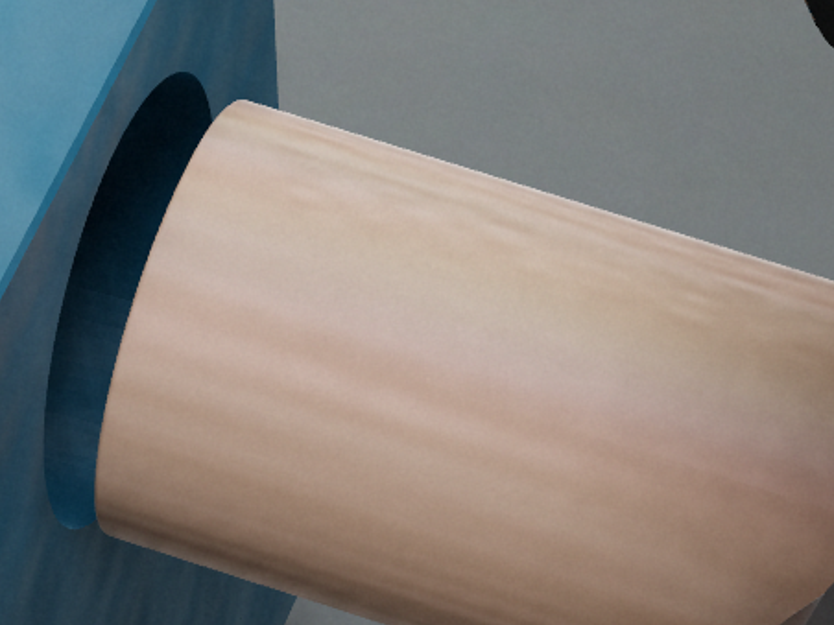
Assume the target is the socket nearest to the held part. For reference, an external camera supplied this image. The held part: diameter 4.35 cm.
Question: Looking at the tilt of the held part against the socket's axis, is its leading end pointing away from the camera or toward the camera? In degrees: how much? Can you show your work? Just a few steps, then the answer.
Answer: If it were straight, the held part would be seen about 75° from end-on
It's seen about 79° from end-on
Its tail end leans 79 - 75 = 4° away from the camera, so its leading end points toward the camera
=> toward, 4°
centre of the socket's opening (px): [130, 300]
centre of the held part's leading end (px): [173, 316]
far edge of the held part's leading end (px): [215, 326]
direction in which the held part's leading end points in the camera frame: [-0.93, -0.29, 0.22]
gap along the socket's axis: 4.6 mm
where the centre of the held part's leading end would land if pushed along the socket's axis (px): [129, 305]
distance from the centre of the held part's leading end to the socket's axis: 0.4 mm
